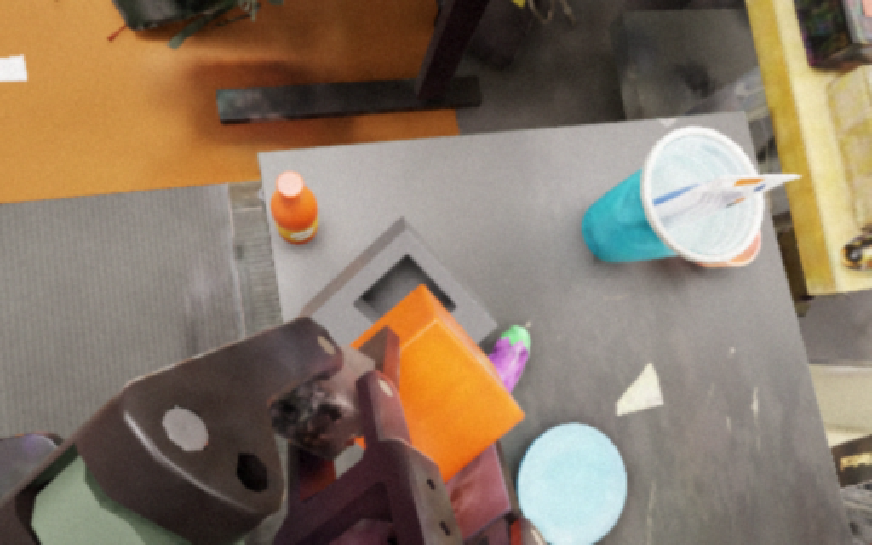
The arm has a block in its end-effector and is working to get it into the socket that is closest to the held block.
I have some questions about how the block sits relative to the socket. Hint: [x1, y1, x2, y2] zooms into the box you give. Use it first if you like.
[200, 100, 590, 490]
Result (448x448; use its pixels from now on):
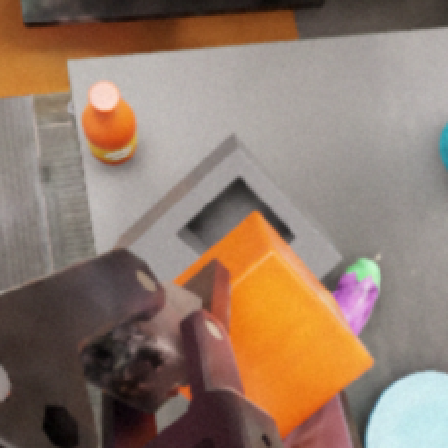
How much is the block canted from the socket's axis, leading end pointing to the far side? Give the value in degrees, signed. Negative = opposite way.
+2.8
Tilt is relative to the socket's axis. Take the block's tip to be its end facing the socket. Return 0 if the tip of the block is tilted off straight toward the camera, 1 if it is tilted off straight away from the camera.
1
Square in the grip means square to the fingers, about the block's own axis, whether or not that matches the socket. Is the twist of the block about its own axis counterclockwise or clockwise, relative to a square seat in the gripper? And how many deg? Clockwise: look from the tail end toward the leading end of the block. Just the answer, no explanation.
Clockwise, 0.9°
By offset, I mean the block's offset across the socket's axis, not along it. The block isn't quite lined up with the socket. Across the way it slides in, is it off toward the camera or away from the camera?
toward
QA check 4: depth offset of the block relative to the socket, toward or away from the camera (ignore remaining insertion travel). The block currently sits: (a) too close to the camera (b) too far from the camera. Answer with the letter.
a
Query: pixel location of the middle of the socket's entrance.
[237, 235]
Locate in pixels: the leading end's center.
[249, 299]
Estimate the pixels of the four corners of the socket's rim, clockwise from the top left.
[175, 233], [238, 175], [297, 236], [235, 291]
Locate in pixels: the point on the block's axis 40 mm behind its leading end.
[261, 353]
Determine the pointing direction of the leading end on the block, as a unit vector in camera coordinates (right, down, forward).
[-0.12, -0.22, 0.97]
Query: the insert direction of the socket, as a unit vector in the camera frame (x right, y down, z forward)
[-0.11, -0.27, 0.96]
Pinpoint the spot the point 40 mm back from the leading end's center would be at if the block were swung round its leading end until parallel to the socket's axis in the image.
[259, 360]
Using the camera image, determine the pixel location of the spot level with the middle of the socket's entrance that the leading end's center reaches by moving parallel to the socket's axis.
[234, 208]
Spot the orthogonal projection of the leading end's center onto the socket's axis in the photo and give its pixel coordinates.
[253, 337]
